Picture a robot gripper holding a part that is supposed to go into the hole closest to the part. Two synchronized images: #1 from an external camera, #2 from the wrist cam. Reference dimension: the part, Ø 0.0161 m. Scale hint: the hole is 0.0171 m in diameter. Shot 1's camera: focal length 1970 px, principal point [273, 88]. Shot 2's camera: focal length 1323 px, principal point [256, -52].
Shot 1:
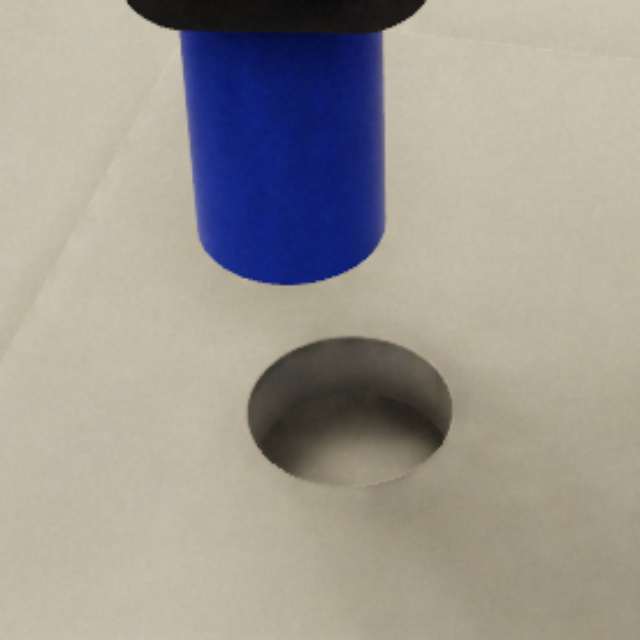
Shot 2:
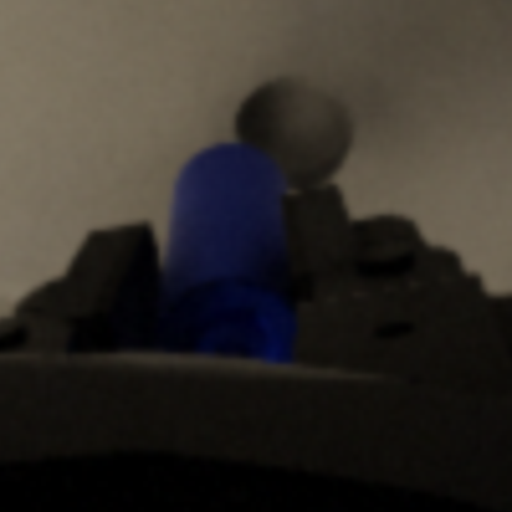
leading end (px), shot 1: [291, 224]
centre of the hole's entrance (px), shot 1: [349, 408]
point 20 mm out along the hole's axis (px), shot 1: [340, 229]
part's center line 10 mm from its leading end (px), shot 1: [286, 132]
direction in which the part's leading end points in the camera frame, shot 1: [0.05, 0.80, 0.60]
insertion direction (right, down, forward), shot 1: [0.06, 0.80, 0.60]
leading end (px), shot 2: [231, 198]
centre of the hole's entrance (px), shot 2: [293, 134]
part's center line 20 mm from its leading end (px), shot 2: [231, 250]
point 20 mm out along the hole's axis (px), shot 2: [299, 177]
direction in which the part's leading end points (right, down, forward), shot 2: [-0.02, -0.14, 0.99]
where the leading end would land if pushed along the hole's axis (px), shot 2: [231, 170]
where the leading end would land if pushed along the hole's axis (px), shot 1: [298, 329]
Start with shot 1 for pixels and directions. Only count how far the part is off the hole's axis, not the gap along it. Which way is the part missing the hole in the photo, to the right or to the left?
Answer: It's missing it to the left.
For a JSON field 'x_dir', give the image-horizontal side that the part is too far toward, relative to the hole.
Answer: left
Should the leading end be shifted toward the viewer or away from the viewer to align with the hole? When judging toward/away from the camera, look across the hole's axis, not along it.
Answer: toward
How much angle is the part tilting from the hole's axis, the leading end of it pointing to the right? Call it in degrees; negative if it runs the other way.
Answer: -1
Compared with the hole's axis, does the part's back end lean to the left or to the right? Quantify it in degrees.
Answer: 1 degree right
